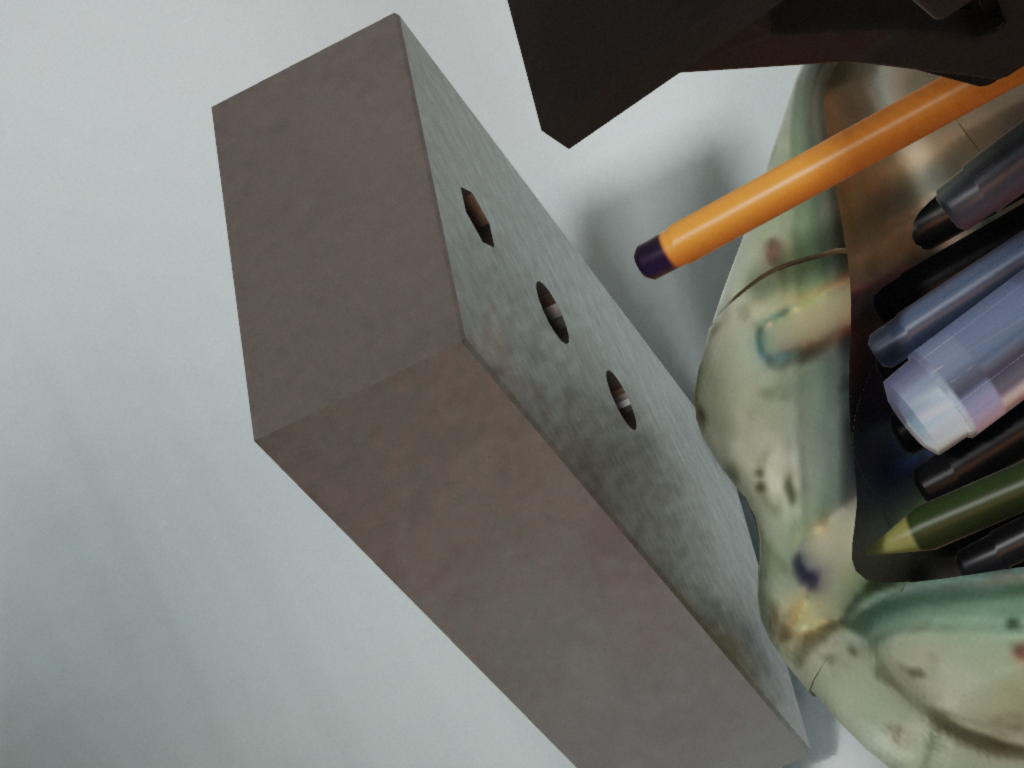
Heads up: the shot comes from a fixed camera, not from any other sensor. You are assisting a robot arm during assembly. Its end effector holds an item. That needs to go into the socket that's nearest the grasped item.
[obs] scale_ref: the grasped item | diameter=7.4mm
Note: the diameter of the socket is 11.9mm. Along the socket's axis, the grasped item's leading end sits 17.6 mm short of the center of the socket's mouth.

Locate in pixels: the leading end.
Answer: (640, 265)

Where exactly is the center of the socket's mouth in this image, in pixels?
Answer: (552, 312)

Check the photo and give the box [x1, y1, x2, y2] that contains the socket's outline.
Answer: [536, 281, 568, 343]

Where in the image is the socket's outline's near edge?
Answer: (545, 315)

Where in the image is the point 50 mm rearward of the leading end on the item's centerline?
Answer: (896, 126)

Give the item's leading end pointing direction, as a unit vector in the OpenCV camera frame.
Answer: [-0.83, 0.45, 0.33]

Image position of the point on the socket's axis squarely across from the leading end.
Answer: (643, 269)

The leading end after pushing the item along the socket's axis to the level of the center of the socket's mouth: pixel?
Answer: (550, 309)

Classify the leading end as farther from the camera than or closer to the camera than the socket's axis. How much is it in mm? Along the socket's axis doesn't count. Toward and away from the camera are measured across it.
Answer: 0 mm

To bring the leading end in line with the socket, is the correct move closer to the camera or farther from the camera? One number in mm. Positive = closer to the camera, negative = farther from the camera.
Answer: 0

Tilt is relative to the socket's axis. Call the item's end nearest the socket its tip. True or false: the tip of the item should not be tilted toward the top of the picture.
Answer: False

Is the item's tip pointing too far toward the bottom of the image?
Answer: Yes

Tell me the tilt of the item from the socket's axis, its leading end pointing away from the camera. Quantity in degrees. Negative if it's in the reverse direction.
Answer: +5

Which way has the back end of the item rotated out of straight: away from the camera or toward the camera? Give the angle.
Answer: Toward the camera, 5°
